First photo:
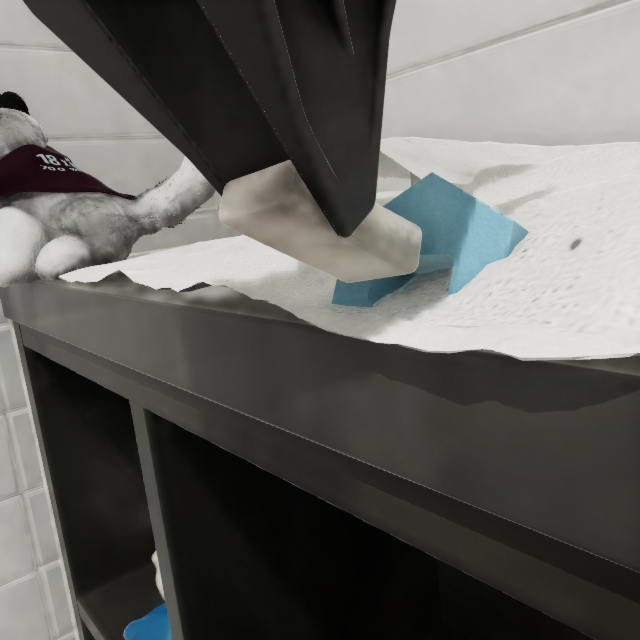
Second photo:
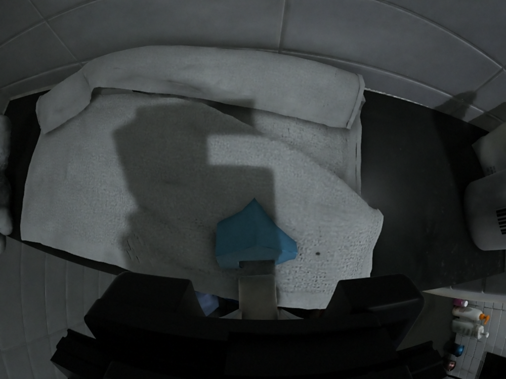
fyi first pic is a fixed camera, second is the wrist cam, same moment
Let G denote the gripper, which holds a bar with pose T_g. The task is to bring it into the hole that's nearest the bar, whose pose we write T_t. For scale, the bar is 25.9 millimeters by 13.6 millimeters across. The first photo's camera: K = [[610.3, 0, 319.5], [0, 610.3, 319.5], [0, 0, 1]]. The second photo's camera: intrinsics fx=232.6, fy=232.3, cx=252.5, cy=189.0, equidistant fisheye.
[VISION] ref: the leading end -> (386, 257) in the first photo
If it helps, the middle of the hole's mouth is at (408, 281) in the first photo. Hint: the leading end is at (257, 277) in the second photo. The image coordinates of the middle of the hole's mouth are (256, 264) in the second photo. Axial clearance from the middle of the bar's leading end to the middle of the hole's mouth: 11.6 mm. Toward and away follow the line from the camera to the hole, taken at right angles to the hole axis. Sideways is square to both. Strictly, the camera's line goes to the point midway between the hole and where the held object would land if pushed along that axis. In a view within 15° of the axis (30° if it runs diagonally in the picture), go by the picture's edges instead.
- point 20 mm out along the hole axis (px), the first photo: (364, 259)
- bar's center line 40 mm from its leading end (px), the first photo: (278, 202)
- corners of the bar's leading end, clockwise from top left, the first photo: (354, 242), (425, 228), (421, 274), (349, 284)
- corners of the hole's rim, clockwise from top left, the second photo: (237, 260), (275, 259), (274, 266), (238, 268)
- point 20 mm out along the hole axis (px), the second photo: (257, 289)
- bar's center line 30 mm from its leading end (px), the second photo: (259, 317)
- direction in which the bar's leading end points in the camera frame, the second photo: [-0.03, -0.77, 0.63]
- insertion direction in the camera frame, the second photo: [-0.03, -0.77, 0.64]
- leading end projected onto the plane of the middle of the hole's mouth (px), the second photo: (256, 262)
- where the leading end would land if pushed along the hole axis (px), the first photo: (410, 270)

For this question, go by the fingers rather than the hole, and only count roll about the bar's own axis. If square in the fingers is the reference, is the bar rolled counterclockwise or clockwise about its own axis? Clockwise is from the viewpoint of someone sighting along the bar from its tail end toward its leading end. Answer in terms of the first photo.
counterclockwise

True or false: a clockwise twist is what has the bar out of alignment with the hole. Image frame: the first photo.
False

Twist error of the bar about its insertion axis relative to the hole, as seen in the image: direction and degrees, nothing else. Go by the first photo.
counterclockwise 7°
